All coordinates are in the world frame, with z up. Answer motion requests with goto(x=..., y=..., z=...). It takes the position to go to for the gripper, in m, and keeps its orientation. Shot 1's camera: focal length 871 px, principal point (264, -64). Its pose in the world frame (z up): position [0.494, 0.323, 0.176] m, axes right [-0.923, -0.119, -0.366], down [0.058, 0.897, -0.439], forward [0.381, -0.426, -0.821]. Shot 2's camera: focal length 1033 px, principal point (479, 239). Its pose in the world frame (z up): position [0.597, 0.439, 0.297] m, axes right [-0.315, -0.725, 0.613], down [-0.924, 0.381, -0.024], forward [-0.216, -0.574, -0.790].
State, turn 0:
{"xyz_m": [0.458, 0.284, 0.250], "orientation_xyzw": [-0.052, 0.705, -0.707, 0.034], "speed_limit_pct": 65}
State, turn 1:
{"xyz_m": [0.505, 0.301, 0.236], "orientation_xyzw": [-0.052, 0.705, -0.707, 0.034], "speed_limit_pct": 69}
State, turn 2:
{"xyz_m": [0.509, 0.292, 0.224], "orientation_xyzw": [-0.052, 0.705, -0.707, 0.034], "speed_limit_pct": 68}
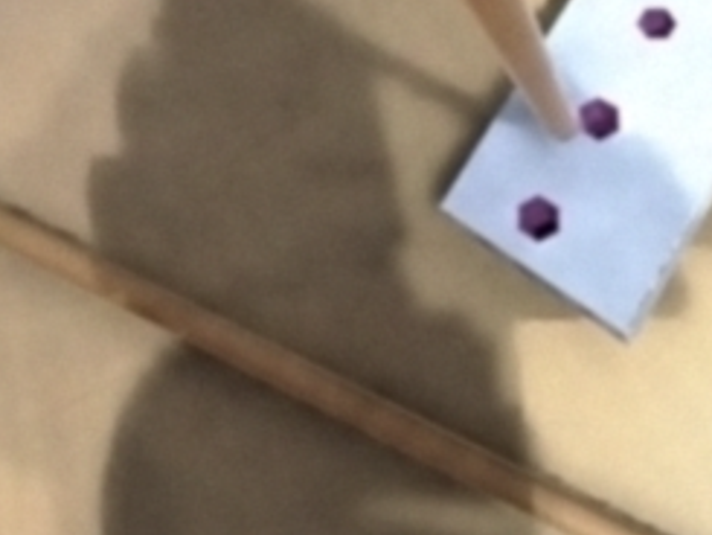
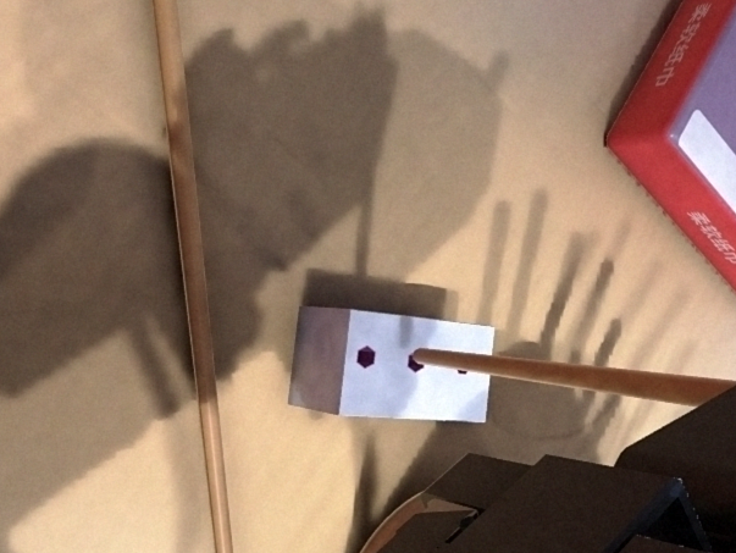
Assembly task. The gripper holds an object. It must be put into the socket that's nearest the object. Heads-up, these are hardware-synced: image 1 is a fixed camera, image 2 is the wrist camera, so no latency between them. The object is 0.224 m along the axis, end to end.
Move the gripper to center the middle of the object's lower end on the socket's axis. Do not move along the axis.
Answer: goto(x=0.504, y=0.288, z=0.224)
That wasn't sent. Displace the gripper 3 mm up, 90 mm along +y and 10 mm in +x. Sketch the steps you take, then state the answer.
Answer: Now at [0.509, 0.292, 0.224]
Move by [0.010, 0.090, 0.003]
x: 0.509 + 0.010 = 0.519
y: 0.292 + 0.090 = 0.382
z: 0.224 + 0.003 = 0.227
=> goto(x=0.519, y=0.382, z=0.227)
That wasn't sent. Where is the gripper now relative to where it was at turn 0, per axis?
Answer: [0.051, 0.008, -0.026]
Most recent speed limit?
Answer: 68%
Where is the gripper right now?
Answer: [0.509, 0.292, 0.224]
